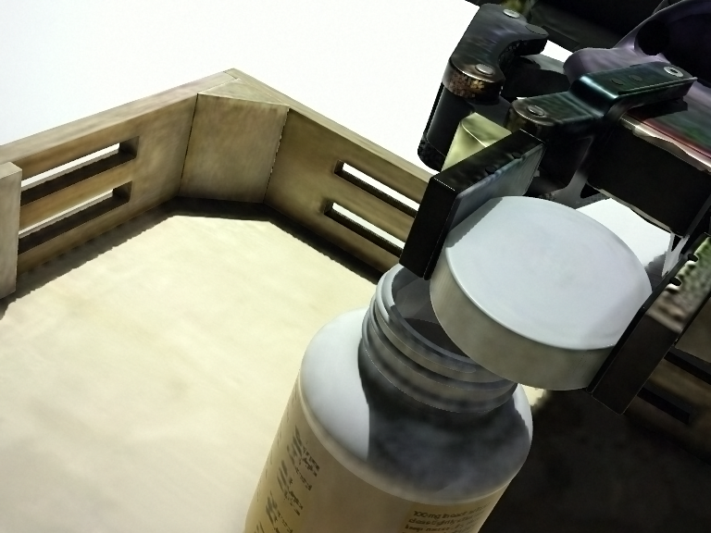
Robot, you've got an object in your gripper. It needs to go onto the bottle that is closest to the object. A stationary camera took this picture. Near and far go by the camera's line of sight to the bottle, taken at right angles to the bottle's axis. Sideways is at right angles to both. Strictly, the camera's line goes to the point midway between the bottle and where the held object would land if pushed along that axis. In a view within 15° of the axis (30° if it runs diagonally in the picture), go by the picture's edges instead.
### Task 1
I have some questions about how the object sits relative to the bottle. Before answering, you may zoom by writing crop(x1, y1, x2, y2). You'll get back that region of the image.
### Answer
crop(311, 130, 711, 530)
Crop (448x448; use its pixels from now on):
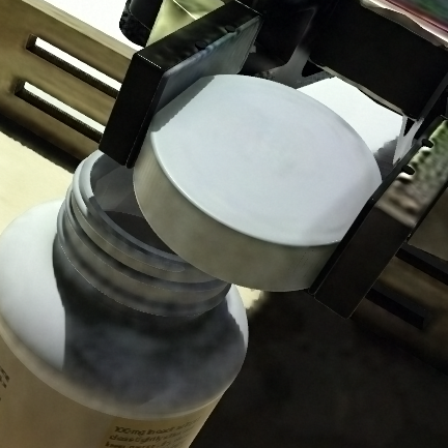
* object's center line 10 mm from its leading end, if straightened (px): (269, 154)
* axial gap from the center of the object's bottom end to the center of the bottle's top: 11.5 mm
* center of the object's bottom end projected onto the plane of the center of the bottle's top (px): (217, 244)
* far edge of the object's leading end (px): (274, 133)
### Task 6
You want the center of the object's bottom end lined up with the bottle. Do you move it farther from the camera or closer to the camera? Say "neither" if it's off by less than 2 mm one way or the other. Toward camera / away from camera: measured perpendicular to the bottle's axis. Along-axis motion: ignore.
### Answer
farther
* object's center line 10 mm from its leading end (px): (263, 158)
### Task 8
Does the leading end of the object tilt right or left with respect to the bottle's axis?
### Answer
right
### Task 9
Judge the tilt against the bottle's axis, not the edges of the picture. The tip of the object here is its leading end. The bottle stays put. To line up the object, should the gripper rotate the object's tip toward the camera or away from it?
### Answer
Rotate the tip 11° toward the camera.
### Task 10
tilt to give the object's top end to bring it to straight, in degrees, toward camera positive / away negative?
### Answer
-11°
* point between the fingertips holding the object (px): (233, 188)
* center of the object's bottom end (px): (244, 198)
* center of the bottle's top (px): (167, 199)
